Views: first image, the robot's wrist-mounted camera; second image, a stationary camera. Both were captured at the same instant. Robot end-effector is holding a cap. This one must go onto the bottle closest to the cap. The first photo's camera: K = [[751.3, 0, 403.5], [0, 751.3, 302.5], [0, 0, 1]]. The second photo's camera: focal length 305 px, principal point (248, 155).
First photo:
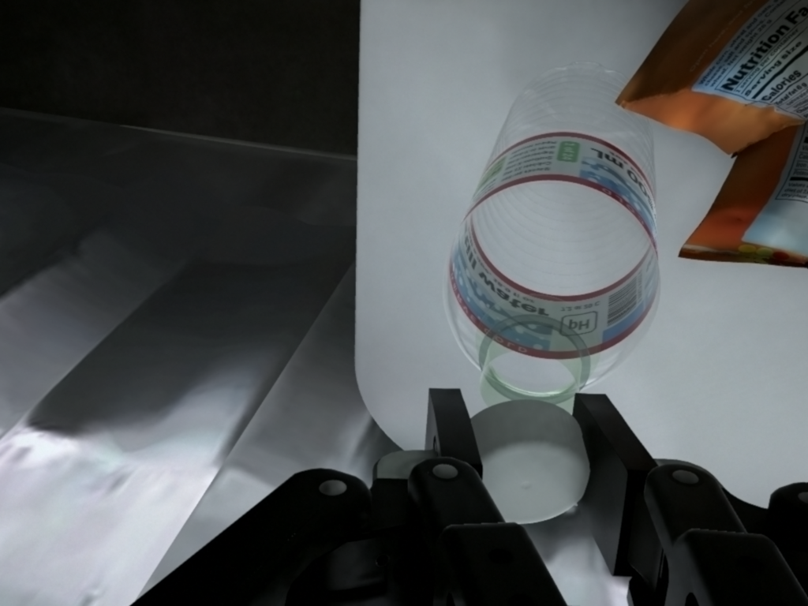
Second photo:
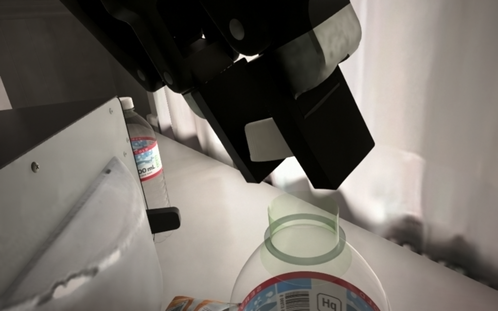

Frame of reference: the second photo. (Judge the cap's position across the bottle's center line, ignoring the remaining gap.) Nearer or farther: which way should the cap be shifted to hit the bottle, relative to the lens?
Farther
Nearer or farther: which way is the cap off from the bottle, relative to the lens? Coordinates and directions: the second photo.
Nearer
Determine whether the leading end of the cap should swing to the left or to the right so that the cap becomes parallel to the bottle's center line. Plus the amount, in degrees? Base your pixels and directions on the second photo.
9° left
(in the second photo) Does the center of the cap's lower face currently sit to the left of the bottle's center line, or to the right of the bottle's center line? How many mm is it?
1.9 mm left
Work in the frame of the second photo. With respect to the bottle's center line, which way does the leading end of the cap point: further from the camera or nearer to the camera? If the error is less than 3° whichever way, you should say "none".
nearer
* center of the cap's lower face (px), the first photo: (518, 444)
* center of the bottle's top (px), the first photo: (533, 363)
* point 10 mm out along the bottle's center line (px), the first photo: (528, 388)
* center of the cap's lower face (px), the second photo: (294, 150)
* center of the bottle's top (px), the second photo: (303, 234)
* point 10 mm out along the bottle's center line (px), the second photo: (302, 210)
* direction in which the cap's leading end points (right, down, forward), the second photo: [0.23, 0.97, 0.11]
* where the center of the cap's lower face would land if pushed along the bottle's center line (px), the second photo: (298, 237)
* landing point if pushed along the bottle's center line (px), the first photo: (536, 356)
